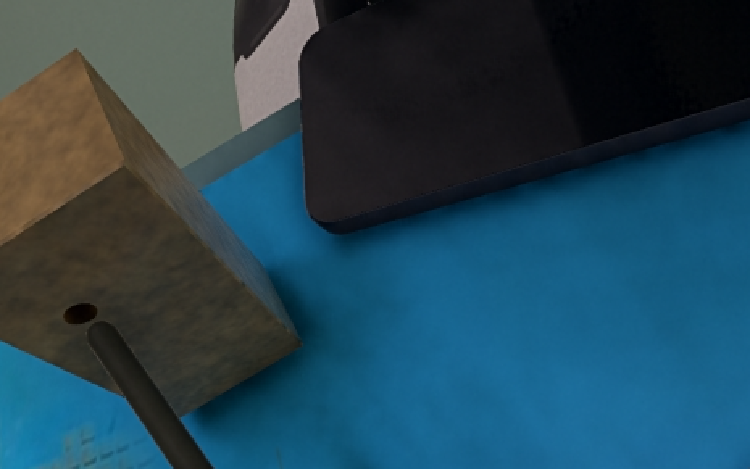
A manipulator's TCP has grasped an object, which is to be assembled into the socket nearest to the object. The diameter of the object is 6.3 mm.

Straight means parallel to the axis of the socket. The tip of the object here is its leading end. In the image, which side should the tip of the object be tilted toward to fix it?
Right
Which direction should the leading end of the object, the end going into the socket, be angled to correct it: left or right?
right
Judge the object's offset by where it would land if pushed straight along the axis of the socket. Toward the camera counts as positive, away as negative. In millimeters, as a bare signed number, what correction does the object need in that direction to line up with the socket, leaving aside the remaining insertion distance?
-7
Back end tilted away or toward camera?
away
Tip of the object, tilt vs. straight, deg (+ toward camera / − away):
9°
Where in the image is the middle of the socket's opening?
(80, 314)
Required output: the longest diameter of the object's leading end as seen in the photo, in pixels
27 px
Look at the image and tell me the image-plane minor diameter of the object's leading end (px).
11 px
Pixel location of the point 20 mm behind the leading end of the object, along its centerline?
(148, 402)
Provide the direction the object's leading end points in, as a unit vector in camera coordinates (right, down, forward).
[-0.60, -0.78, 0.21]
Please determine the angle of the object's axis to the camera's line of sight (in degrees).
64°
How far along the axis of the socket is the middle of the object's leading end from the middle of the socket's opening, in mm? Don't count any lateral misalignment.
9 mm
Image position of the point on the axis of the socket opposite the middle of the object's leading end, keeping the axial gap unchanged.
(91, 346)
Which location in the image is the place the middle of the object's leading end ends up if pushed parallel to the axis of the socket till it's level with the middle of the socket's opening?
(83, 291)
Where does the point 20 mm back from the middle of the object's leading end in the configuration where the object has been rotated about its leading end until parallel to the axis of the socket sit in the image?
(123, 407)
